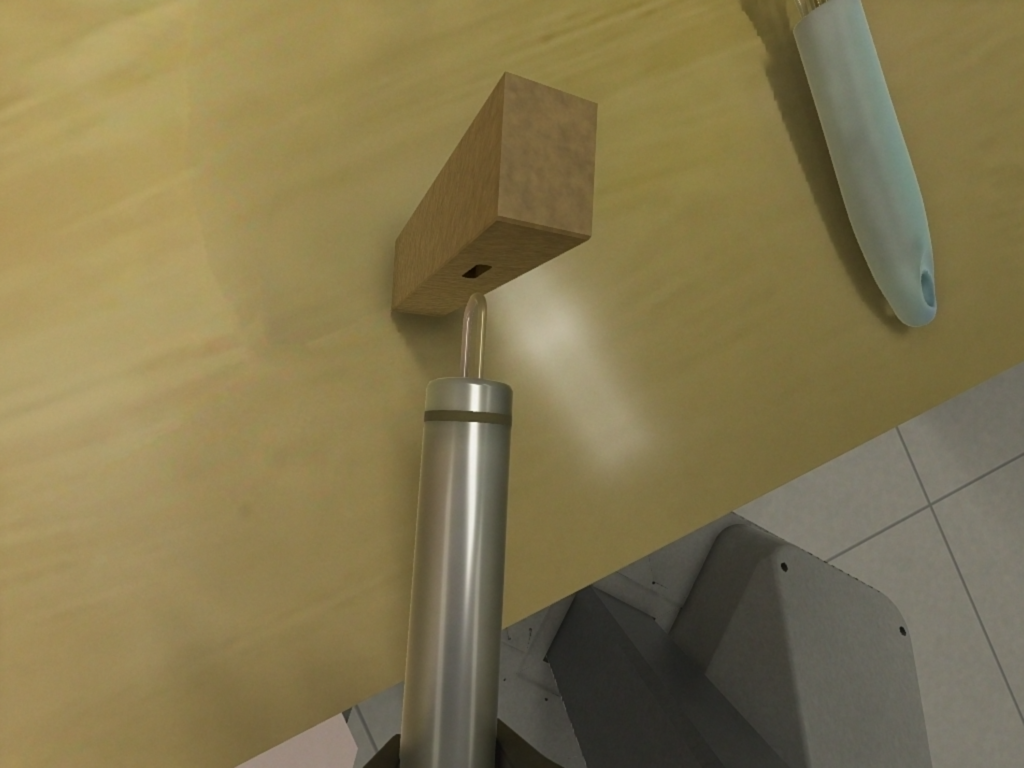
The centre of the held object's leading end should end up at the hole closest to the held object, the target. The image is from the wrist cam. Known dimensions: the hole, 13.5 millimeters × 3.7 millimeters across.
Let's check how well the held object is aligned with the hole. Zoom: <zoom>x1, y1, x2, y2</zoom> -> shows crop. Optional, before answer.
<zoom>320, 130, 590, 400</zoom>
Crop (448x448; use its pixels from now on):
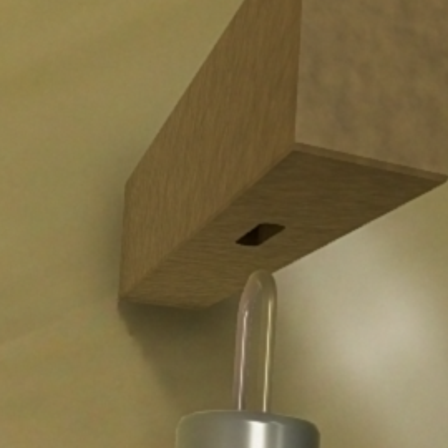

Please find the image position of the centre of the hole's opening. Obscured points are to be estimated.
(259, 235)

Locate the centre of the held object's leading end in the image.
(259, 271)

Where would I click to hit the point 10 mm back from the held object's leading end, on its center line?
(254, 342)

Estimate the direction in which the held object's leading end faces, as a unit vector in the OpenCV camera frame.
[0.05, -0.99, 0.14]

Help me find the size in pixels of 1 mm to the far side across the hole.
1.9

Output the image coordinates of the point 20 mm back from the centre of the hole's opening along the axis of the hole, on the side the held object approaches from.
(251, 374)

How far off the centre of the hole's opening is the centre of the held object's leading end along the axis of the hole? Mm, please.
6.2 mm

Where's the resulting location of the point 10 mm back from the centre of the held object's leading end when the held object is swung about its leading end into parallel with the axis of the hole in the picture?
(255, 343)

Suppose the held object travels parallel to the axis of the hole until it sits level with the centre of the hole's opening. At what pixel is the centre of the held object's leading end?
(261, 226)

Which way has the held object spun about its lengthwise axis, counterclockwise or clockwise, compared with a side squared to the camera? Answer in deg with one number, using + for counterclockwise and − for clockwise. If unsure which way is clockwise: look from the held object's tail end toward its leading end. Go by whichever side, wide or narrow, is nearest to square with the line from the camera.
-20

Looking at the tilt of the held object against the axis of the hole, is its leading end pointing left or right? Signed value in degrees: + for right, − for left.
0

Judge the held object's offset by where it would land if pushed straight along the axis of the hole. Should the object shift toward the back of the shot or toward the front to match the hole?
Toward the back

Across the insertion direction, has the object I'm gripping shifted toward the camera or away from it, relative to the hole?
It has shifted toward the camera.

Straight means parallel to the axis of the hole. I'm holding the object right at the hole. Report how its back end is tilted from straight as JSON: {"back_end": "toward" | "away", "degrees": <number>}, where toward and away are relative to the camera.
{"back_end": "toward", "degrees": 6}

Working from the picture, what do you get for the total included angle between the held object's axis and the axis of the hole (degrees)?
6
